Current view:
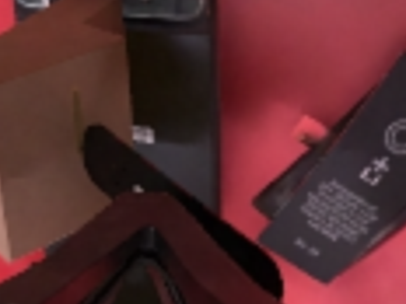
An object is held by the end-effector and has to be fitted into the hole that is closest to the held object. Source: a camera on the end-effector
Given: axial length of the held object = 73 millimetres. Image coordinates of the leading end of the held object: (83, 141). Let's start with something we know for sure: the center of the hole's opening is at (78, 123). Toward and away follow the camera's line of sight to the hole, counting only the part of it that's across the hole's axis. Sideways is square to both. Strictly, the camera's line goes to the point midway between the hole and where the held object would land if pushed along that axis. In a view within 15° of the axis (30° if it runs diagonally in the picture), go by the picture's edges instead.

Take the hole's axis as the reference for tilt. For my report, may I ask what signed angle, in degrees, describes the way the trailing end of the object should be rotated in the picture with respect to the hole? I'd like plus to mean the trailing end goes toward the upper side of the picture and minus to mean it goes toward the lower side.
+9°
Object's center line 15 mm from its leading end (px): (115, 169)
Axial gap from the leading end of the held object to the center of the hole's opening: 4 mm
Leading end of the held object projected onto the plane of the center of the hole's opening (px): (73, 136)
